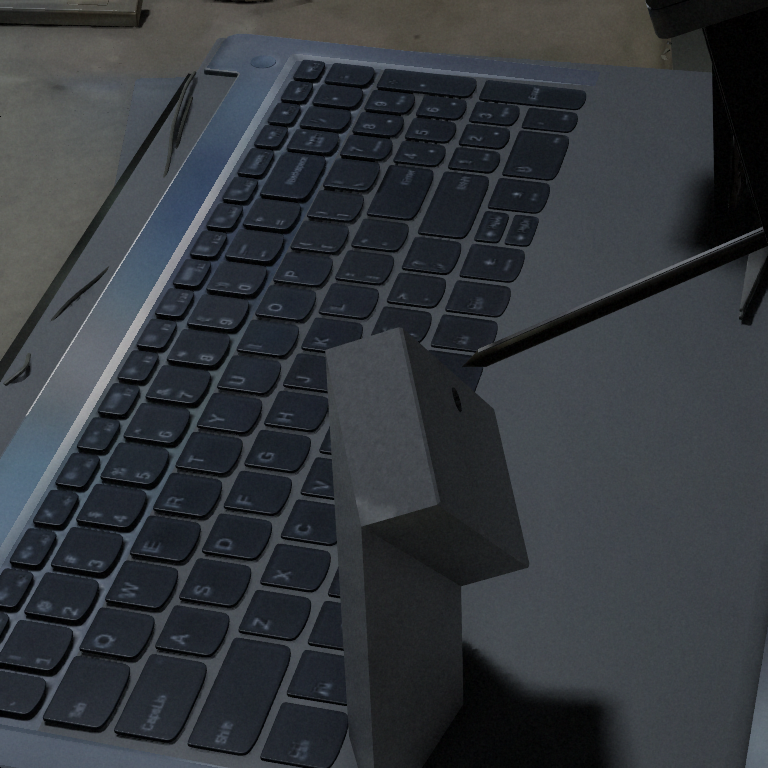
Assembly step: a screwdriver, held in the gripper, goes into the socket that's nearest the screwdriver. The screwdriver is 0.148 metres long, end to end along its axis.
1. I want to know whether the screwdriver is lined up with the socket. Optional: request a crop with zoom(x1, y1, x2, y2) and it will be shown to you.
zoom(320, 170, 580, 430)
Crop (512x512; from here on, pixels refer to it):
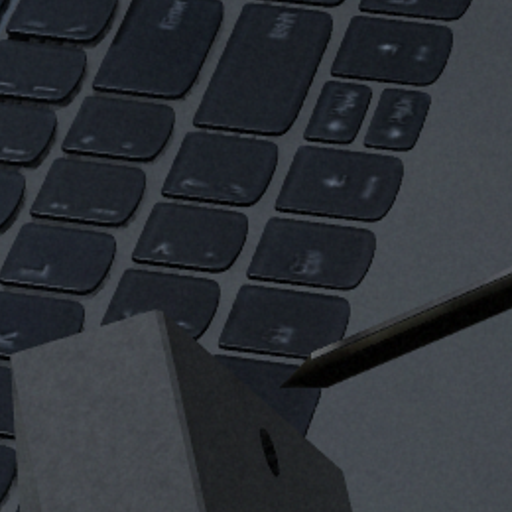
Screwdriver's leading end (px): (278, 388)
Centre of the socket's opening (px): (269, 450)
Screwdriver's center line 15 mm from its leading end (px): (401, 335)
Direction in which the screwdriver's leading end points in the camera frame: [-0.90, 0.38, 0.22]
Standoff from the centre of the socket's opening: 0.004 m
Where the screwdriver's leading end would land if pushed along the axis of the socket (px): (244, 398)
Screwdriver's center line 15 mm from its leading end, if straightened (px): (406, 349)
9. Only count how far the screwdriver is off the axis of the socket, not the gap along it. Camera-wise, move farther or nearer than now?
Farther
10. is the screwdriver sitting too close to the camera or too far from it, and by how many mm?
too close to the camera, 5 mm
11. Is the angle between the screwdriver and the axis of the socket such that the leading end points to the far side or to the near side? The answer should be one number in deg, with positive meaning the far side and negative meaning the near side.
-1.0
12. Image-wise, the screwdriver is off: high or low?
High
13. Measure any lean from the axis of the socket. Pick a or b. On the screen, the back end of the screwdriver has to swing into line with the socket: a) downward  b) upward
a
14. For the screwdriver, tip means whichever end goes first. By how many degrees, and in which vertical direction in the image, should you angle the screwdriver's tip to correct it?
6.2° up
